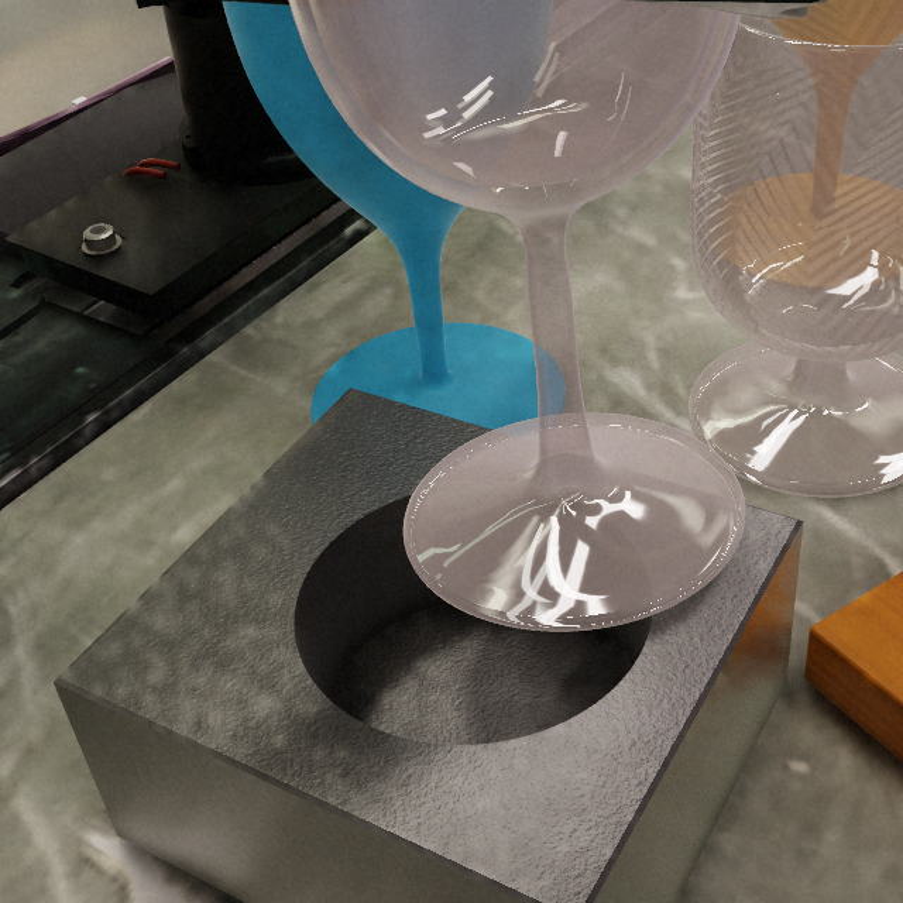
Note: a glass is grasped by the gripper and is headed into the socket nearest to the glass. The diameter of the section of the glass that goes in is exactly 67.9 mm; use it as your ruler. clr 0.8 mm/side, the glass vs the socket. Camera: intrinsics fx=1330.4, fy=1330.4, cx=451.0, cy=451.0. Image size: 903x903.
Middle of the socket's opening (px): (472, 600)
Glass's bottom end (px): (572, 517)
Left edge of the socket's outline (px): (294, 612)
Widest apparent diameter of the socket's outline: 360 px
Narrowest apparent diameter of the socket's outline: 258 px
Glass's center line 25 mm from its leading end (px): (561, 414)
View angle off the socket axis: 44°
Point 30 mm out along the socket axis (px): (458, 483)
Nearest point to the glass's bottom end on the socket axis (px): (470, 582)
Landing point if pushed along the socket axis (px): (572, 535)

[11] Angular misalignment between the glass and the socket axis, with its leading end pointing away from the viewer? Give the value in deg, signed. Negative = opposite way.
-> -4

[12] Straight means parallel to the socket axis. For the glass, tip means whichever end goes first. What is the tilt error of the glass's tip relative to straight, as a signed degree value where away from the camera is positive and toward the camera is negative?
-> -4°

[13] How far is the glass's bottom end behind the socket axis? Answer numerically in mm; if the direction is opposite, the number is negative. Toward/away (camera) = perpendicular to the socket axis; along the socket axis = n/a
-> 16.2

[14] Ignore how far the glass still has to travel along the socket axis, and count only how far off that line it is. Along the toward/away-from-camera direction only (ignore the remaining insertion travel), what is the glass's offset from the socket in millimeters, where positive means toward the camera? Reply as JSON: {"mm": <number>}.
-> {"mm": -16.2}

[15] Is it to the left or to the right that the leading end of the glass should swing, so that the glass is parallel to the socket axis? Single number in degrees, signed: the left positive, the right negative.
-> 2

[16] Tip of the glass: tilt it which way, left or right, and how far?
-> 2° to the left

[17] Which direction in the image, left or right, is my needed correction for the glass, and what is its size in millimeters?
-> Left, 20.9 mm

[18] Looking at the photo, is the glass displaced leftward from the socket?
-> No
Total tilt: 5°
